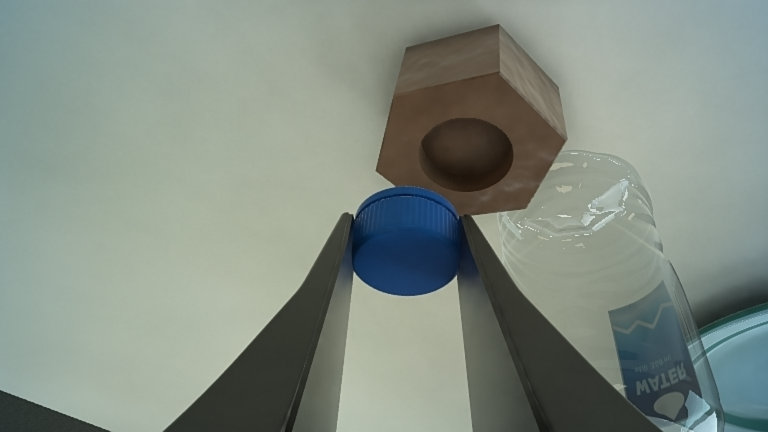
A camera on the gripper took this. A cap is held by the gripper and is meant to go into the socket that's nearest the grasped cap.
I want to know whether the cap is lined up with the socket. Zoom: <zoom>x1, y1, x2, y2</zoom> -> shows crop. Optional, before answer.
<zoom>220, 0, 560, 340</zoom>
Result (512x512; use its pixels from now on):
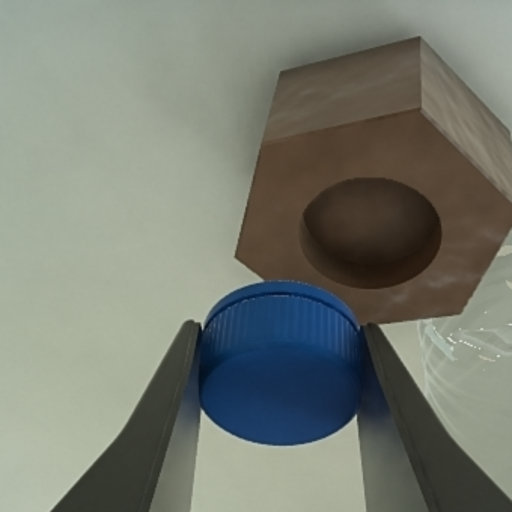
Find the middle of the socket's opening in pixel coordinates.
[368, 236]
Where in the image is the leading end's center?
[280, 338]
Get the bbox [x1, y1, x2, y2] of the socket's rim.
[298, 177, 441, 289]
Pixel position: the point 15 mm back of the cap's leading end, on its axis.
[279, 399]
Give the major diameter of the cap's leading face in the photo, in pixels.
158 px
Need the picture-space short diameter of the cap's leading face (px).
108 px
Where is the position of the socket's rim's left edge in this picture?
[298, 229]
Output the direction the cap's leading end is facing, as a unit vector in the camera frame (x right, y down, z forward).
[0.06, -0.71, 0.70]
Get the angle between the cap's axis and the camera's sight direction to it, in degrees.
47°
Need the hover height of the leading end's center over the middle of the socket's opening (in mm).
33 mm
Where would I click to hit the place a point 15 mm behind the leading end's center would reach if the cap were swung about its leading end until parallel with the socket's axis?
[270, 399]
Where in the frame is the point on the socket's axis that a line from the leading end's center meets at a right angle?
[361, 347]
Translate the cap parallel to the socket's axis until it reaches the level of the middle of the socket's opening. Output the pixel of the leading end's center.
[299, 230]
